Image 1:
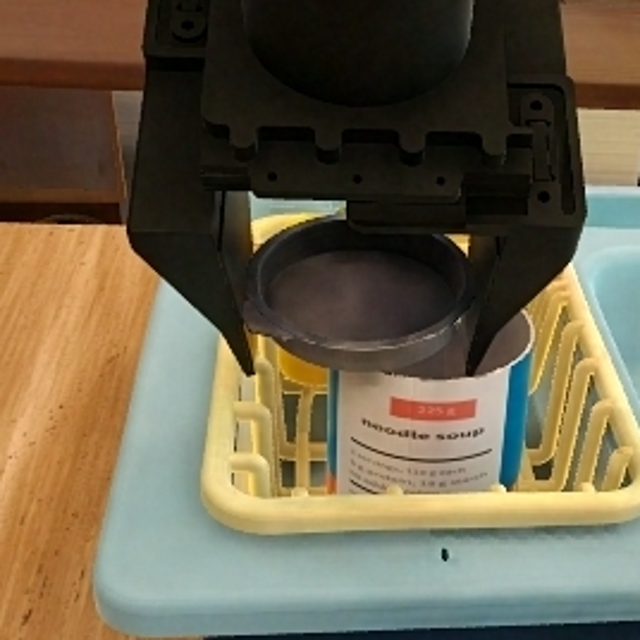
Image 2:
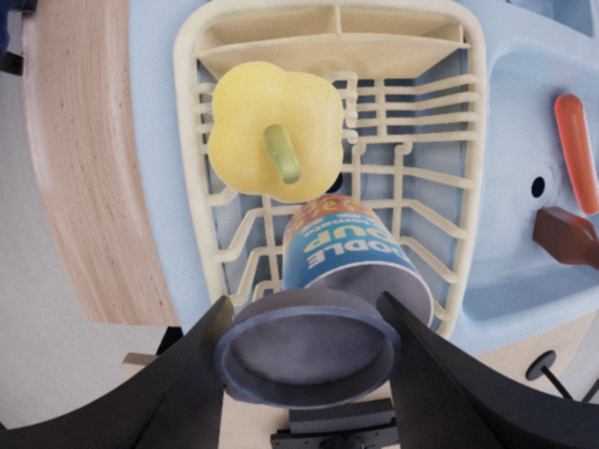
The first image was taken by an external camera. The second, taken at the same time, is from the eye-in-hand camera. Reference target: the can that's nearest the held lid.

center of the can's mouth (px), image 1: (433, 325)
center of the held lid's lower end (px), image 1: (362, 307)
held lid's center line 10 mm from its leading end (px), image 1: (362, 280)
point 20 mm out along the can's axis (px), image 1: (437, 267)
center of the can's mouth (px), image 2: (360, 328)
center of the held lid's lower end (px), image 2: (307, 345)
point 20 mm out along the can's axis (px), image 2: (372, 366)
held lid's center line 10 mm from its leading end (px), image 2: (308, 367)
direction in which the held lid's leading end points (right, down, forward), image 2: [-0.03, -0.50, 0.87]
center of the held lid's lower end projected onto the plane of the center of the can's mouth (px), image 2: (306, 334)
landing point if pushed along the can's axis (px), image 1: (361, 325)
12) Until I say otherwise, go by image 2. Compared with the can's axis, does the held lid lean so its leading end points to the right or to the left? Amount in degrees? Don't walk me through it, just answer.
right, 3°
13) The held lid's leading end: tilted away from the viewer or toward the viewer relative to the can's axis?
toward
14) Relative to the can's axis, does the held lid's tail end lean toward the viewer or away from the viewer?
away
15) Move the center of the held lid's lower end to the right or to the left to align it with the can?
right
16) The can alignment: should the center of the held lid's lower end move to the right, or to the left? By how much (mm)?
right, 21.2 mm
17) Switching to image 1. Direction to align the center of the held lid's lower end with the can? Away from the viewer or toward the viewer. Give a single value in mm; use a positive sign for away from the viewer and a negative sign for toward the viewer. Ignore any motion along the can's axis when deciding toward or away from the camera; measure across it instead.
+1.8
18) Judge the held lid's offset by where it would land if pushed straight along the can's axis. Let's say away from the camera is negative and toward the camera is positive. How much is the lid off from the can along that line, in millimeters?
+1.8 mm
